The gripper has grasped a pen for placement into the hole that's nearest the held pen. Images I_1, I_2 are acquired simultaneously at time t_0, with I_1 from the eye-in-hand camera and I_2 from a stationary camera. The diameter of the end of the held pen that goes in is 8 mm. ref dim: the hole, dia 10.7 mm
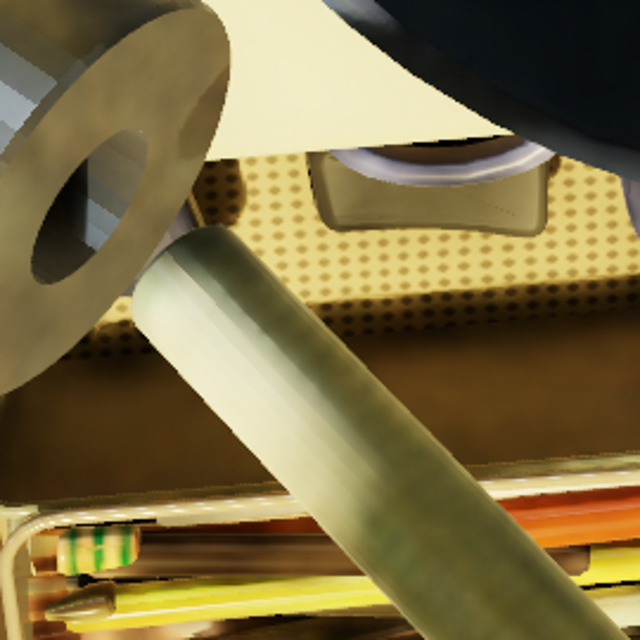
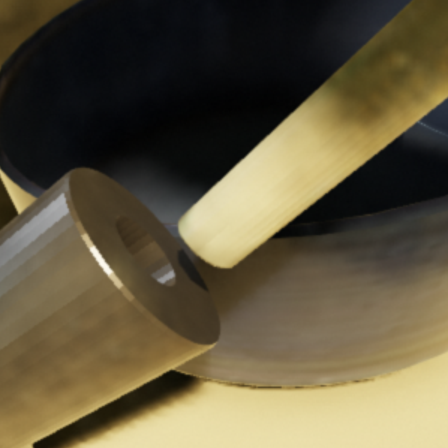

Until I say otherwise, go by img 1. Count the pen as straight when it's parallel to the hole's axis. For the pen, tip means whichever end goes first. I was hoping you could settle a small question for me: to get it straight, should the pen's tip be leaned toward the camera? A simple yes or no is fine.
Yes
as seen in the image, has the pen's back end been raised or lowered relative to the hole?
it's been lowered.
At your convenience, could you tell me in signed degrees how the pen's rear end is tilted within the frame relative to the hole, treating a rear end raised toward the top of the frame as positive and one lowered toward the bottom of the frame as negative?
-11°
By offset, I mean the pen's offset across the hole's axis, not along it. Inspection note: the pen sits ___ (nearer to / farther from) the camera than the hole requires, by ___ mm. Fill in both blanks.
Farther from, 3.3 mm
